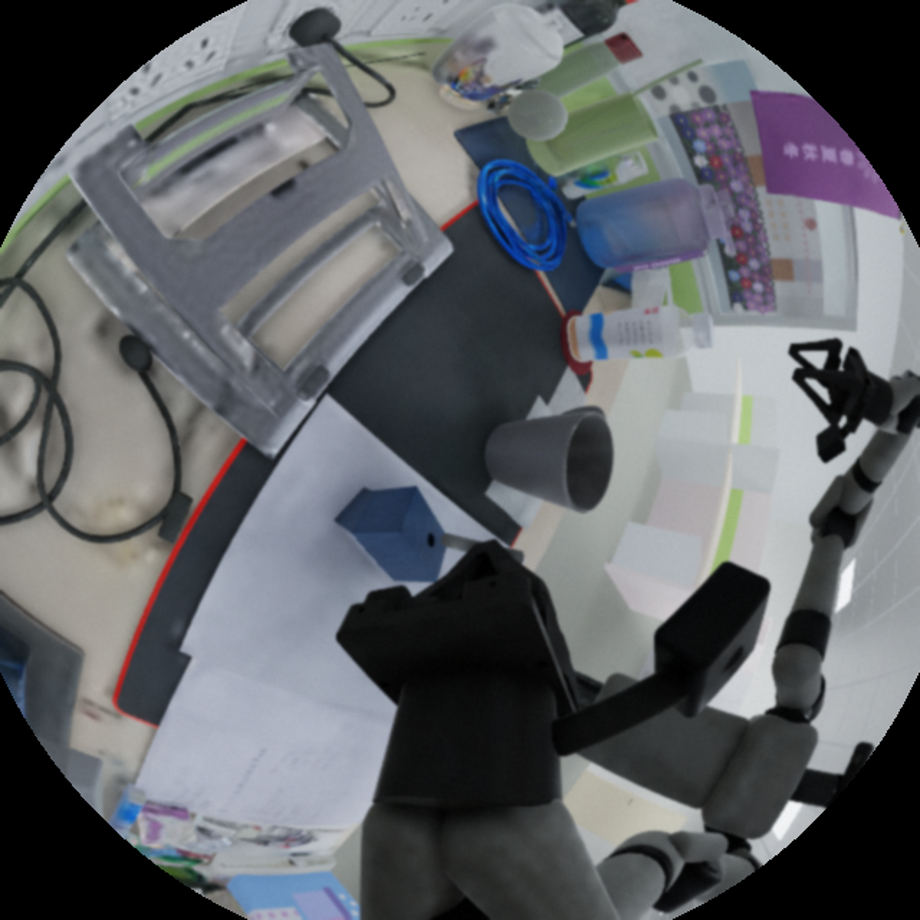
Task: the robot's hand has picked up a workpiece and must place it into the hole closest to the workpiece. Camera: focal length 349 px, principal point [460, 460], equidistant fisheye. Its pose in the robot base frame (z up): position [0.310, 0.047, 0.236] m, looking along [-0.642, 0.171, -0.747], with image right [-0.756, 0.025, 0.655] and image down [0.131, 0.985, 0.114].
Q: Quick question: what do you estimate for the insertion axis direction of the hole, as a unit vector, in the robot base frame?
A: [0.47, 0.17, -0.87]

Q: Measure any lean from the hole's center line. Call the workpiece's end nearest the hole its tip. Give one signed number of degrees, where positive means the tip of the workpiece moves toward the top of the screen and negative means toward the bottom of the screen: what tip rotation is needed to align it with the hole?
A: -11

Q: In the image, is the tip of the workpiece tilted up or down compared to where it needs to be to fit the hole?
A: up

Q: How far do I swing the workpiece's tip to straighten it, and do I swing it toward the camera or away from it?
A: 27°, toward the camera

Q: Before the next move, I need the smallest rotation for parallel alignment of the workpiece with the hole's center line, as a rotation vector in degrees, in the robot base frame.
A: [4, -28, -4]

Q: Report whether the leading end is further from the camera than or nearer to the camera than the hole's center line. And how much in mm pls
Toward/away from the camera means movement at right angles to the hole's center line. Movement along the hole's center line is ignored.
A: further, 2.7 mm

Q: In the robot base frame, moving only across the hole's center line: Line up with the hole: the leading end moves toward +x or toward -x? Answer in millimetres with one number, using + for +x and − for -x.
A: +2.3

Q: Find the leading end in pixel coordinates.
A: [445, 539]

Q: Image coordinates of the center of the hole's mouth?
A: [431, 540]

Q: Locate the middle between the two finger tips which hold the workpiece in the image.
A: [488, 550]

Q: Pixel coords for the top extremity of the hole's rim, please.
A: [430, 532]

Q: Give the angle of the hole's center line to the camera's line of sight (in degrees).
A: 62°

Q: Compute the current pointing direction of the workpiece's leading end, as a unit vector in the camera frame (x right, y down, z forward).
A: [-0.64, 0.01, 0.77]

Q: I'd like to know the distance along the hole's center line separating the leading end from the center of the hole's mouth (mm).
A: 9.8 mm

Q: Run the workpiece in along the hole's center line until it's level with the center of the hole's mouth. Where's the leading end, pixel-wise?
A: [432, 540]
